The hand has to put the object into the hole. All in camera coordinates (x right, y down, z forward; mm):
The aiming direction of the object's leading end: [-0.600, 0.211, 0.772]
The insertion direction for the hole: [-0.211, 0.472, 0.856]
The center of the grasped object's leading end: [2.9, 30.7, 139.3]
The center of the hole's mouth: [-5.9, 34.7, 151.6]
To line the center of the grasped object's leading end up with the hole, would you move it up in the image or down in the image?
up
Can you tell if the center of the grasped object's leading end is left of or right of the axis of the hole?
right
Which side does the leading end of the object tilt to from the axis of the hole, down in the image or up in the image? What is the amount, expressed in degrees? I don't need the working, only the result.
up, 10.9 deg
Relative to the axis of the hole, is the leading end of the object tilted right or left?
left
